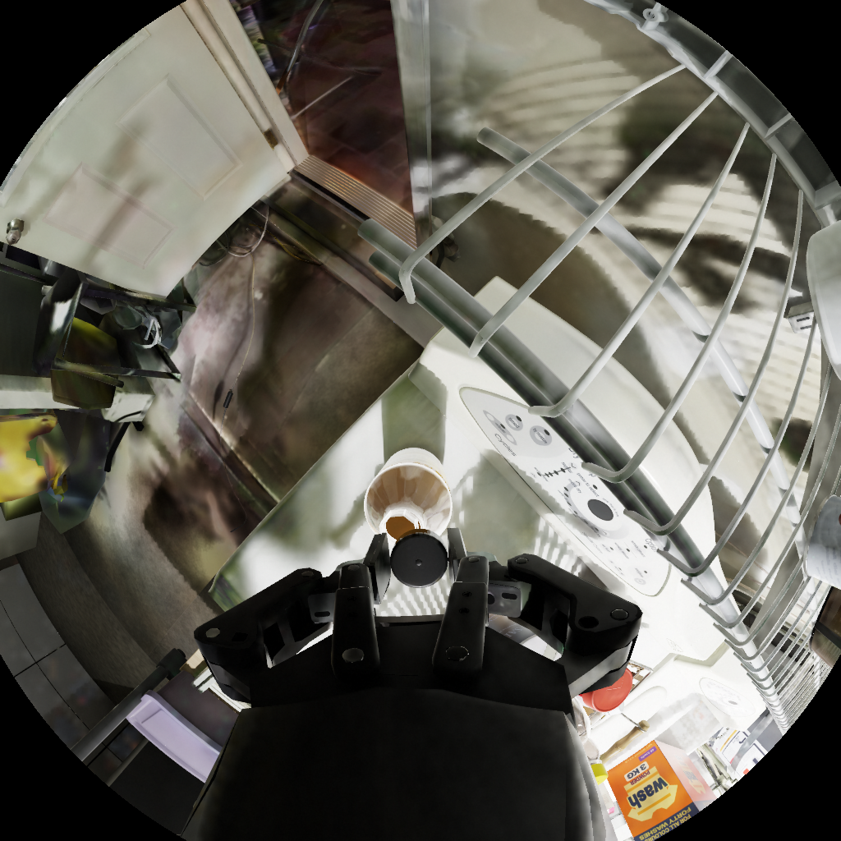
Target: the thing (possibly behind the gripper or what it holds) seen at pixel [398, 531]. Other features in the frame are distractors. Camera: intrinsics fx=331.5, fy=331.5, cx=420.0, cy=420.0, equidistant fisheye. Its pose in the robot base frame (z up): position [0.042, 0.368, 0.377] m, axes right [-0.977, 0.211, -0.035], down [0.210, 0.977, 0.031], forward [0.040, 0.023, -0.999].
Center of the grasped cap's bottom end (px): [419, 555]
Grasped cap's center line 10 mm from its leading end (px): [418, 560]
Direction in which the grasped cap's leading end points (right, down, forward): [0.05, 0.14, 0.99]
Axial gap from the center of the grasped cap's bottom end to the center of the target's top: 27.3 mm
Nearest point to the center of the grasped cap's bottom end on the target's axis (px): [393, 549]
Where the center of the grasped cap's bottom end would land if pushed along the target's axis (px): [421, 536]
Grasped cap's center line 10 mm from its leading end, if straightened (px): [418, 563]

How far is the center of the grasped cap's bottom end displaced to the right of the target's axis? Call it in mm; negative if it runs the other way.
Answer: 14.1

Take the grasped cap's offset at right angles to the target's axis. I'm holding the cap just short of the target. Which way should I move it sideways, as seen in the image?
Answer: Left.

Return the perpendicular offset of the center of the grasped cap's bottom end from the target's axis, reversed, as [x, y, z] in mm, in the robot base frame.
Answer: [12.9, -5.8, 0.0]

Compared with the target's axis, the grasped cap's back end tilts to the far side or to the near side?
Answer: Near side

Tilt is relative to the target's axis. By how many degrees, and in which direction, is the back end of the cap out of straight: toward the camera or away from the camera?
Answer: 9°, toward the camera

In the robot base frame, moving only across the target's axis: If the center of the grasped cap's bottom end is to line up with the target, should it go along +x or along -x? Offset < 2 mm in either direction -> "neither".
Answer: +x

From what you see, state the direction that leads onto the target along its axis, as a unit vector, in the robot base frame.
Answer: [0.00, 0.00, -1.00]
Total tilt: 10°
